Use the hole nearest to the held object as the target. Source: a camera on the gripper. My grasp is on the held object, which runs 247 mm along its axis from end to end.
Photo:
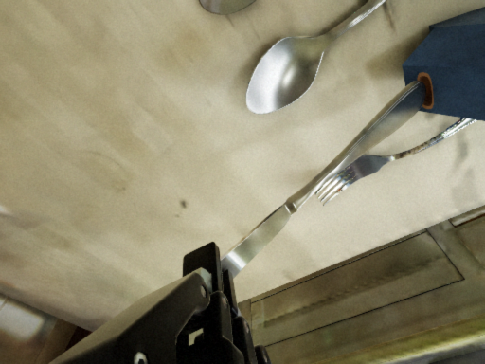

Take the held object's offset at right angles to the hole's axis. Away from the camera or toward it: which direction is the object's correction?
Away from the camera.

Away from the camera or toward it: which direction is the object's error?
Toward the camera.

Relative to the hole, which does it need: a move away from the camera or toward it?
away

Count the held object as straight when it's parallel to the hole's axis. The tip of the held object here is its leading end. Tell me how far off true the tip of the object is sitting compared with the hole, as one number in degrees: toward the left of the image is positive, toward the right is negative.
-7°
